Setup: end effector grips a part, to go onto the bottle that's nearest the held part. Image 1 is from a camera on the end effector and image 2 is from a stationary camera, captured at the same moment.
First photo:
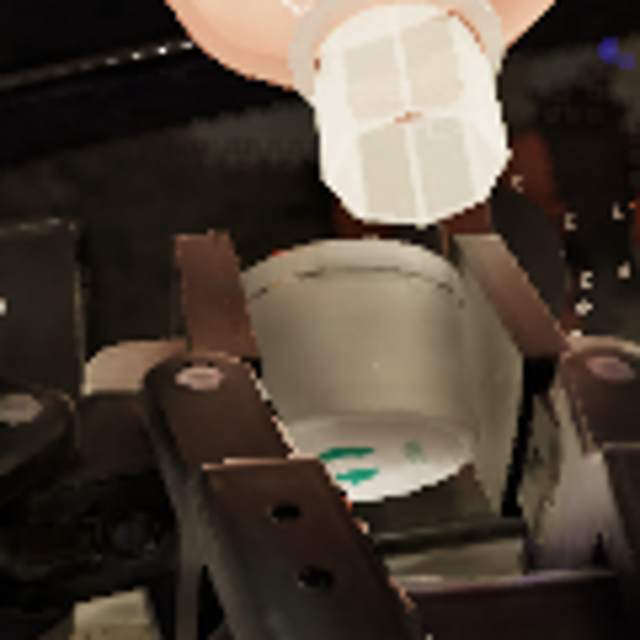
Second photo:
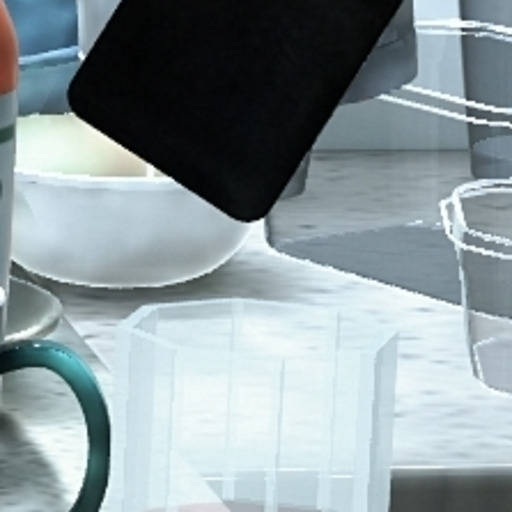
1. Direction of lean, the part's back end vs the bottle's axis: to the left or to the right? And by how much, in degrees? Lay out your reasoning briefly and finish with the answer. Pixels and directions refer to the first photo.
Leading end at (342, 298)
20 mm back along its center line: (357, 439)
If it were straight, that would be at (355, 433)
The difference has a component of 0.7 px to the right
At about 8.11 px/mm, that's 0.7 / 8.11 = 0.1 mm
Its back end leans asin(0.1 / 20) = 0° that way
So: 0 degrees

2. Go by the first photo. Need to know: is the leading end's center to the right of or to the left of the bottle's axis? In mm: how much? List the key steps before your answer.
Leading end at (342, 298), bottle at (416, 169)
Gap along the axis ≈ 20.1 mm
Pushed straight on, it lands at (330, 180)
Its miss has a component of 86.4 px to the left
Scale that way ≈ 7.1 px/mm
Offset = 86.4 / 7.1 = 12.2 mm
So: left, 12.2 mm

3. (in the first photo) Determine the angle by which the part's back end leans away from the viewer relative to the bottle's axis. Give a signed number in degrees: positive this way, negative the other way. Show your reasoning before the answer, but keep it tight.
If it were straight, the part would be seen about 56° from end-on
It's seen about 62° from end-on
Its back end leans 62 - 56 = 6° away from the viewer, so its leading end points toward the viewer
So: 6
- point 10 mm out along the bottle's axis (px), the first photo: (425, 225)
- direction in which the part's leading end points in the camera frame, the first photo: [0.00, -0.82, 0.58]
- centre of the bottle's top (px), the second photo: (258, 326)
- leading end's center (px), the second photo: (250, 86)
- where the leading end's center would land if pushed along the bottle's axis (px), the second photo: (242, 297)

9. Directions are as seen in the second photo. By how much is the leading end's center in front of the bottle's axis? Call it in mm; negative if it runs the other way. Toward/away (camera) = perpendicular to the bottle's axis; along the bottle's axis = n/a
-12.1

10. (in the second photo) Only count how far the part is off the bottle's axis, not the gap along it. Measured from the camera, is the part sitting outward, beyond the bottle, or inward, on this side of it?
Outward

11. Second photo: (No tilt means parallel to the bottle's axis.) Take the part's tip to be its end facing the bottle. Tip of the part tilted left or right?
Right
